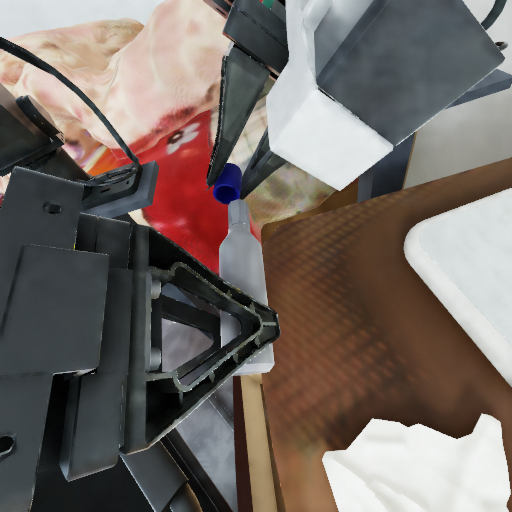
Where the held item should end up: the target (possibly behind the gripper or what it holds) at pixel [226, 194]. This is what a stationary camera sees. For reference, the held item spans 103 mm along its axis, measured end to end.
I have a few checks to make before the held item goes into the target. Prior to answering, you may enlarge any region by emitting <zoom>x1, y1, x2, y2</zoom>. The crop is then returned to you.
<zoom>210, 180, 320, 290</zoom>
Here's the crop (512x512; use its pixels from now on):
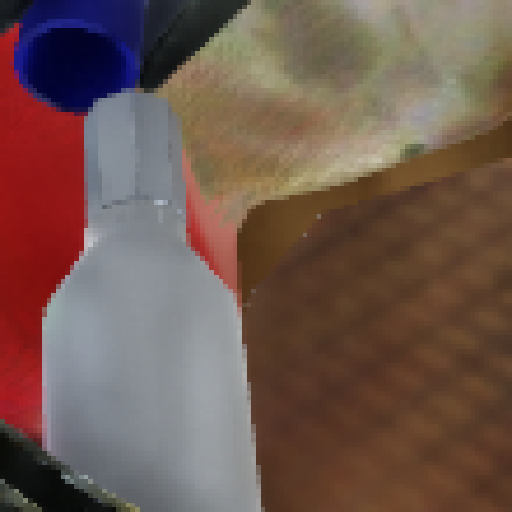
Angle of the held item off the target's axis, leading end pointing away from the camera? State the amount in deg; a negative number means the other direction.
-4
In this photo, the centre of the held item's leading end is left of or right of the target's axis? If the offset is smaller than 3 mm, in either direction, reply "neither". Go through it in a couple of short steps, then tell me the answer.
Leading end at [131, 121], target at [75, 68]
Gap along the axis ≈ 4.1 mm
Pushed straight in, it lands at [133, 101]
Its miss has a component of 62.0 px right
Scale that way ≈ 6.97 px/mm
Offset = 62.0 / 6.97 = 8.9 mm
=> right
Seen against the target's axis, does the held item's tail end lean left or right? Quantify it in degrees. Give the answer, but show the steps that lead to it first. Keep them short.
Leading end at [131, 121]
50 mm back along its center line: [152, 436]
If it were straight, that would be at [97, 418]
The difference has a component of 58.4 px right
At about 8.14 px/mm, that's 58.4 / 8.14 = 7.2 mm
Its tail end leans asin(7.2 / 50) = 8° that way, so its leading end points left
=> right, 8°
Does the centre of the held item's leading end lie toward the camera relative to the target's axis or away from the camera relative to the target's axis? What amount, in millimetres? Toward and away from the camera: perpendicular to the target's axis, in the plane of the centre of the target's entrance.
away, 4.5 mm
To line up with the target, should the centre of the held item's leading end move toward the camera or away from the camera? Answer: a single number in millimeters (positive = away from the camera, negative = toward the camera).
-4.5
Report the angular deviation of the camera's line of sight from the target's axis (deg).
43°
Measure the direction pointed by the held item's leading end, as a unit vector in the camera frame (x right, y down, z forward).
[-0.08, -0.88, 0.47]
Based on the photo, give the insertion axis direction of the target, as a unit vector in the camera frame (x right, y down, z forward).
[0.04, -0.83, 0.56]
